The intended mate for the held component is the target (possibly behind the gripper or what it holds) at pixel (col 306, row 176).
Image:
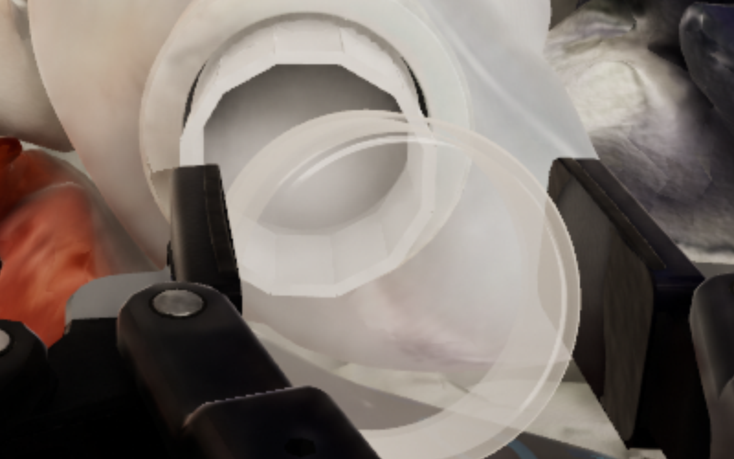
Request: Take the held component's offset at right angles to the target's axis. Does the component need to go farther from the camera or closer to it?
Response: Closer to the camera, by 10.2 mm.
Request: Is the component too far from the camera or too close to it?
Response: Too far from the camera, by 10.2 mm.
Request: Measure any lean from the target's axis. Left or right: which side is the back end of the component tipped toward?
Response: Right
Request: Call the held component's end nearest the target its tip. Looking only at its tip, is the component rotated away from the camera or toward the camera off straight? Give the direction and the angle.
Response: Away from the camera, 12.8°
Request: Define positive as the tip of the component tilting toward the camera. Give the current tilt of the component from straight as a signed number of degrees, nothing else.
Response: -12.8
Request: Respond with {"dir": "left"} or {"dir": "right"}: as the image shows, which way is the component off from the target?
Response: {"dir": "right"}
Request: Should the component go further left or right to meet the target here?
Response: left
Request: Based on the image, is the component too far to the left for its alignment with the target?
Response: No
